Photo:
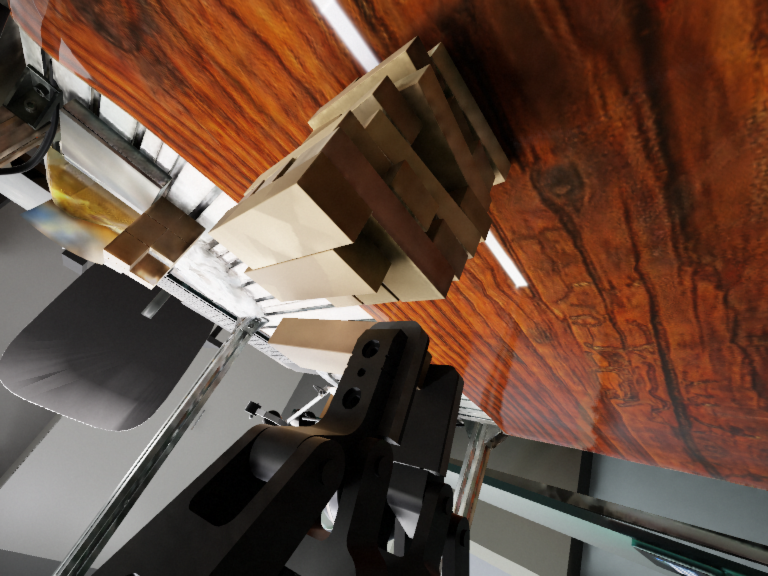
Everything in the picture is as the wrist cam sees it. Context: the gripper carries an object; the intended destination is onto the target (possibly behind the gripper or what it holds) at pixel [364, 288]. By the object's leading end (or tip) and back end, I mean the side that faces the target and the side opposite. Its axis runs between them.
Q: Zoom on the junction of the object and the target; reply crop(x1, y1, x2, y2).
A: crop(240, 190, 450, 400)
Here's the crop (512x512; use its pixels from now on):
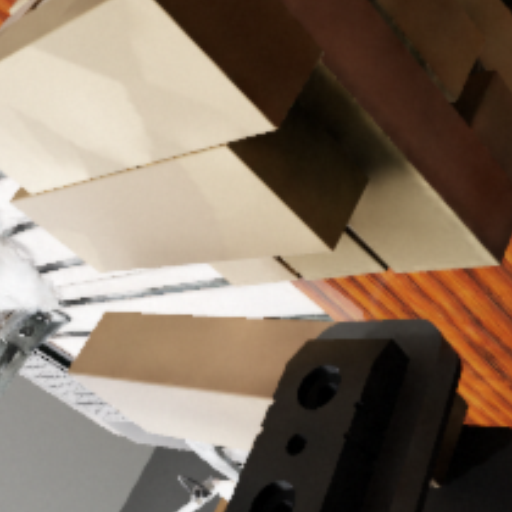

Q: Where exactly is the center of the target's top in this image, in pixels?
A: [303, 240]

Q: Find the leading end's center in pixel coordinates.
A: [268, 352]

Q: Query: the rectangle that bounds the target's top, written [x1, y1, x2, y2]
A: [220, 192, 388, 280]

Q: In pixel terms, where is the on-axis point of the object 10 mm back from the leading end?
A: [245, 400]

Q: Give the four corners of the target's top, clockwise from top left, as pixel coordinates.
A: [220, 204], [309, 192], [388, 277], [298, 280]

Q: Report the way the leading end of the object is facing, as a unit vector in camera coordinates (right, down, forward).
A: [0.37, -0.79, 0.49]

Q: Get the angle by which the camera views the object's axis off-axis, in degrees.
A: 70.0

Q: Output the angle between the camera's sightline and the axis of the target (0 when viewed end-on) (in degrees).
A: 63.6

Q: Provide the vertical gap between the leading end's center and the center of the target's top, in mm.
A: 22.5

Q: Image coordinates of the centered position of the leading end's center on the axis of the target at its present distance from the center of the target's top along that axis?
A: [251, 338]

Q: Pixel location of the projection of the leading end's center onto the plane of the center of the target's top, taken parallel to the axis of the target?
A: [319, 255]

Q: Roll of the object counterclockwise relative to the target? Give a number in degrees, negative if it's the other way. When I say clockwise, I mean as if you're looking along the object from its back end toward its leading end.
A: -4.6

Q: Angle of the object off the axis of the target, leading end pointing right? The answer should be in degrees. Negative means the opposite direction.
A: -1.1

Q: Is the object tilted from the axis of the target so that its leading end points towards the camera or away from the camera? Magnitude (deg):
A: 1.5° away

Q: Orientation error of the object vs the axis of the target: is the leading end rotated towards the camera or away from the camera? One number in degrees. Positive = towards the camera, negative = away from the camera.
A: -1.5

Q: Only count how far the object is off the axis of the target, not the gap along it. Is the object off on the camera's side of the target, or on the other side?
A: the other side

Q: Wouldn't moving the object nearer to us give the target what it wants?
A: Yes
